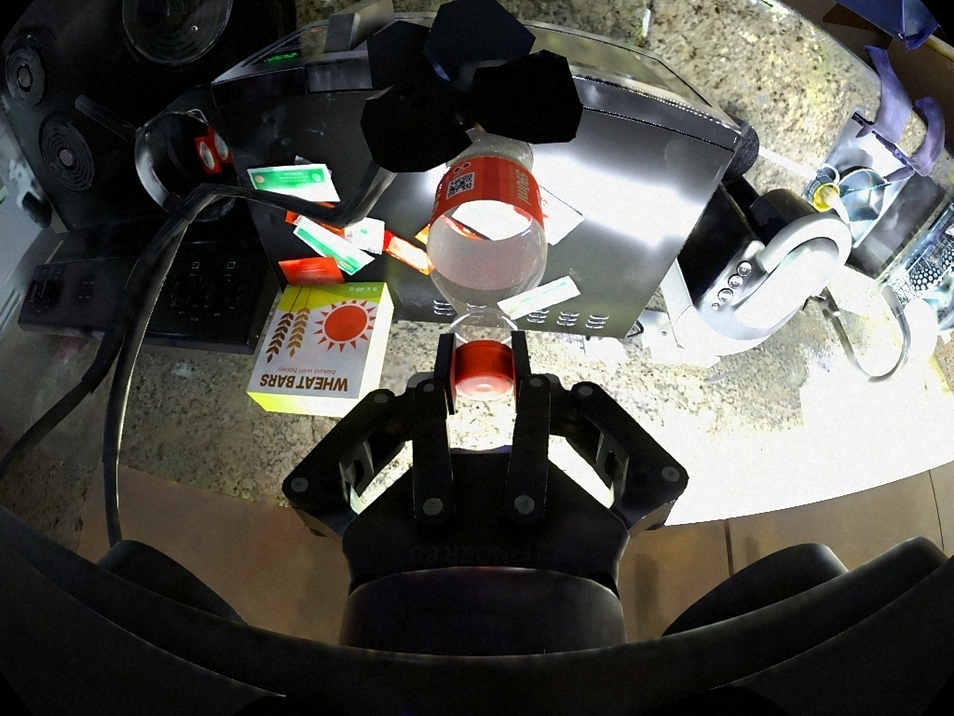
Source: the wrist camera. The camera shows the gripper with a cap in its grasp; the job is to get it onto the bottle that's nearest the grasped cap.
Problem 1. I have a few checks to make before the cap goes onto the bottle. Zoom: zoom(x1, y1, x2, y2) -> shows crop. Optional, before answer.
zoom(410, 280, 530, 400)
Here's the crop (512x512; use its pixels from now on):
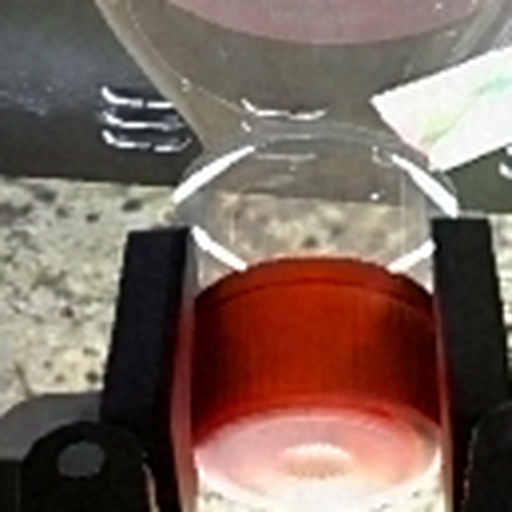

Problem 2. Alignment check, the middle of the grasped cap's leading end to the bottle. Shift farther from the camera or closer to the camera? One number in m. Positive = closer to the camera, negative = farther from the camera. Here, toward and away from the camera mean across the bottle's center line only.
0.0030

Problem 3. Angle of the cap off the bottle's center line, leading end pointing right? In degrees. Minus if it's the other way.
-1
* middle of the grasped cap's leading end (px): [315, 328]
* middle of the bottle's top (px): [316, 222]
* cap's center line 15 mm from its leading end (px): [315, 446]
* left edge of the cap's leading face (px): [185, 327]
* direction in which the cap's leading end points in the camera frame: [0.01, -0.85, 0.52]
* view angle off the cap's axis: 58°
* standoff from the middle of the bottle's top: 0.0127 m
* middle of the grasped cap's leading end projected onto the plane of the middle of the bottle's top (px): [318, 237]
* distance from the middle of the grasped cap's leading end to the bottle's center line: 0.0030 m
